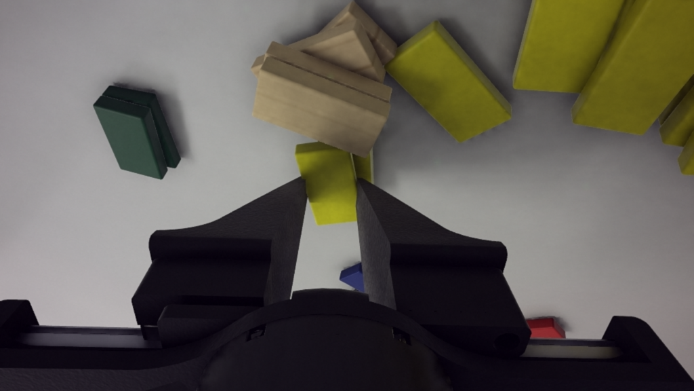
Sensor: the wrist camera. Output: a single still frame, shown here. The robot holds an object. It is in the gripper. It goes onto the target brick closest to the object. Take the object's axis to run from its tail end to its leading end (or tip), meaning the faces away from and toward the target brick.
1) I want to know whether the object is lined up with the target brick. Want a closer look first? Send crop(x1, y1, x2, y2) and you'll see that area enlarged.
crop(260, 90, 390, 220)
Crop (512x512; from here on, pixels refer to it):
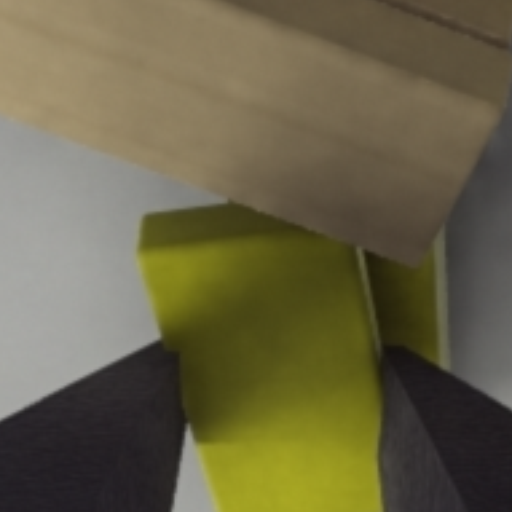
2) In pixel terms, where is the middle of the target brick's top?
(337, 327)
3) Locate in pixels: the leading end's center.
(282, 351)
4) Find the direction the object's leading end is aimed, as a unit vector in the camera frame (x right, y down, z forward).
[-0.01, -0.71, 0.71]
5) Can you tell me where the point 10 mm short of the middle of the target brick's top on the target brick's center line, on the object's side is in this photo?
(317, 399)
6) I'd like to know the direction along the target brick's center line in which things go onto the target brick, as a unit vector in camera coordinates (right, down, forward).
[0.21, -0.78, 0.59]
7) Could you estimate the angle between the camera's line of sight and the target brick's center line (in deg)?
51.2°
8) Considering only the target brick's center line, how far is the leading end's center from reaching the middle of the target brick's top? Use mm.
5 mm
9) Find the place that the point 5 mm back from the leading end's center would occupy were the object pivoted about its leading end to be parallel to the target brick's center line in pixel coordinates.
(271, 387)
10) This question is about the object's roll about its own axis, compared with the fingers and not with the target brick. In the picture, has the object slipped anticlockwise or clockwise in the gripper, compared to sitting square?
anticlockwise
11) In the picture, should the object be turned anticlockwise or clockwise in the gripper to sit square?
clockwise
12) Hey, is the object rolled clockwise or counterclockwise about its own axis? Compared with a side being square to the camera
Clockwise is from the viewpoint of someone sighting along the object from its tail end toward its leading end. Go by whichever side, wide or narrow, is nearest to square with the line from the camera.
Counterclockwise
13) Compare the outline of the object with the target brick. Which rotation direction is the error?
Counterclockwise
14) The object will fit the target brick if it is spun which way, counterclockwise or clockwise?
clockwise
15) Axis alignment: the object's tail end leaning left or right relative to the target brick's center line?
Right
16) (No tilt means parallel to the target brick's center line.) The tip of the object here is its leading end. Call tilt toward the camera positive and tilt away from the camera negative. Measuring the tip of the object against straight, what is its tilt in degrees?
-10.4°
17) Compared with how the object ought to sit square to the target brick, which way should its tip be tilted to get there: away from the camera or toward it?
Toward it
